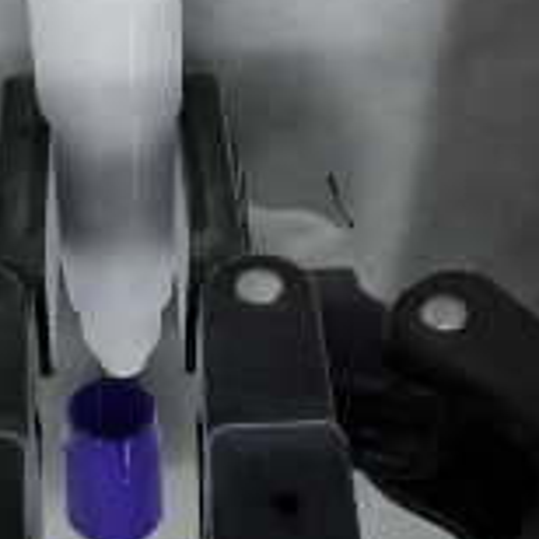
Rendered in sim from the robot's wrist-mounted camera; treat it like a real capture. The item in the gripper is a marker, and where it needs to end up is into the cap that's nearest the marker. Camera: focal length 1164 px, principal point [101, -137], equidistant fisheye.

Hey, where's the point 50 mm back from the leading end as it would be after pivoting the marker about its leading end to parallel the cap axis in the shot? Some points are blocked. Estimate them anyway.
[121, 144]
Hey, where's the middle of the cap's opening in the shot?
[111, 409]
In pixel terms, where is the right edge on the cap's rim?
[149, 408]
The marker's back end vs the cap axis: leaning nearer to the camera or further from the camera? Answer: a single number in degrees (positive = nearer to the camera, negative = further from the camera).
1
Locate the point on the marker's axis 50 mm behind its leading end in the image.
[115, 150]
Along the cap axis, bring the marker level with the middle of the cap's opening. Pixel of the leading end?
[128, 409]
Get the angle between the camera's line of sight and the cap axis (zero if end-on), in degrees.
39 degrees
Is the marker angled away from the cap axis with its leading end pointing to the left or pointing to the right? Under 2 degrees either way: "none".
none
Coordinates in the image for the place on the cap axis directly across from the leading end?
[109, 383]
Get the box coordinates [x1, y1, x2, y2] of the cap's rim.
[73, 381, 148, 438]
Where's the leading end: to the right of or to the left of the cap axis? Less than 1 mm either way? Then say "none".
right
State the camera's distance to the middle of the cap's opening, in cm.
19.7 cm
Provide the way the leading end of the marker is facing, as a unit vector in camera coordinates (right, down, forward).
[0.05, 0.90, 0.44]
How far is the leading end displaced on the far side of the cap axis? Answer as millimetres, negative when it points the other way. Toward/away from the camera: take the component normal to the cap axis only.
0
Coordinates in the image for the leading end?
[127, 383]
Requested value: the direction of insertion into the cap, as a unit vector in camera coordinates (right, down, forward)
[0.03, 0.91, 0.42]
